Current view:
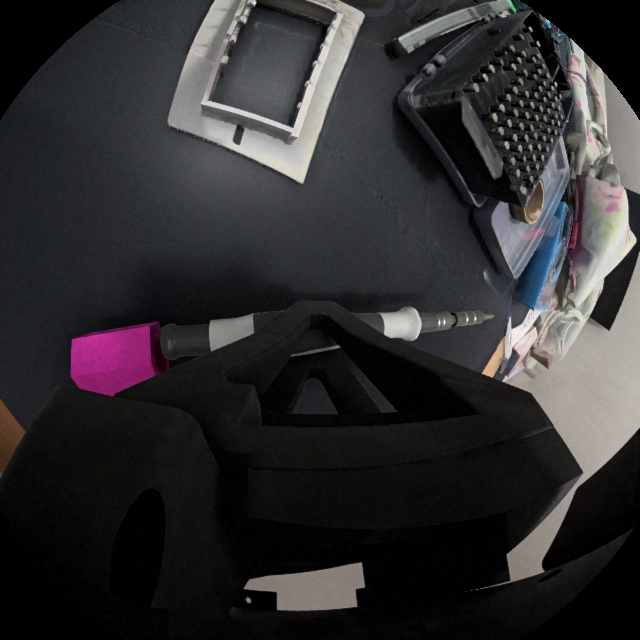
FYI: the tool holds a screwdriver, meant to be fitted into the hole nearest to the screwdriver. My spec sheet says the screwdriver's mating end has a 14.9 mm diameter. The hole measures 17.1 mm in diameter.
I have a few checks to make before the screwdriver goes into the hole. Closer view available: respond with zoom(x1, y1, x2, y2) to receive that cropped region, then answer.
zoom(90, 240, 270, 420)
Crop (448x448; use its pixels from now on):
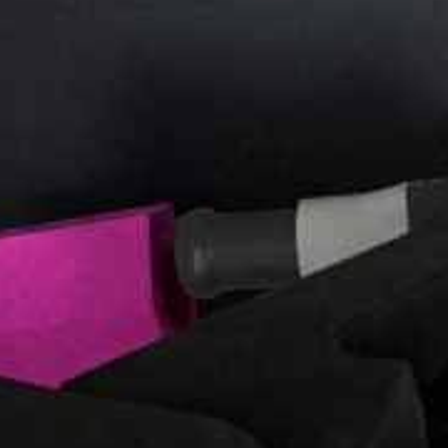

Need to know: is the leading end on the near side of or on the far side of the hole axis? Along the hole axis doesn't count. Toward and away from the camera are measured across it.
near side

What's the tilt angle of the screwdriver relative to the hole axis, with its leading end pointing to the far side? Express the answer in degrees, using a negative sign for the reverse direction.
5

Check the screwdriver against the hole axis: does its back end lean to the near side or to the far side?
near side

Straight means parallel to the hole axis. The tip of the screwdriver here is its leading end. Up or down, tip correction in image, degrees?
Down 5°

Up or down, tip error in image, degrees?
Up 5°

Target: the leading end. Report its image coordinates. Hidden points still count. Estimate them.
(187, 253)

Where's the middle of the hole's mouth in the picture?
(175, 286)

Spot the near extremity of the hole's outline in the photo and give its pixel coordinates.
(160, 290)

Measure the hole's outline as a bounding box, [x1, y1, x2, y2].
[158, 233, 190, 339]

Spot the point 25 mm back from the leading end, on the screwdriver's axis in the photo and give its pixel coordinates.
(347, 243)

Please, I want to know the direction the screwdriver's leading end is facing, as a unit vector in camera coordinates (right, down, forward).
[-0.96, 0.07, -0.26]

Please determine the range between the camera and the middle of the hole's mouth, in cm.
11.0 cm

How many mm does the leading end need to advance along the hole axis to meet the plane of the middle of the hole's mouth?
4.9 mm

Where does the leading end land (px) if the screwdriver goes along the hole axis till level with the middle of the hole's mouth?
(157, 258)

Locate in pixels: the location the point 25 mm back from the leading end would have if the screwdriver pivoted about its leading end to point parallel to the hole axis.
(346, 229)
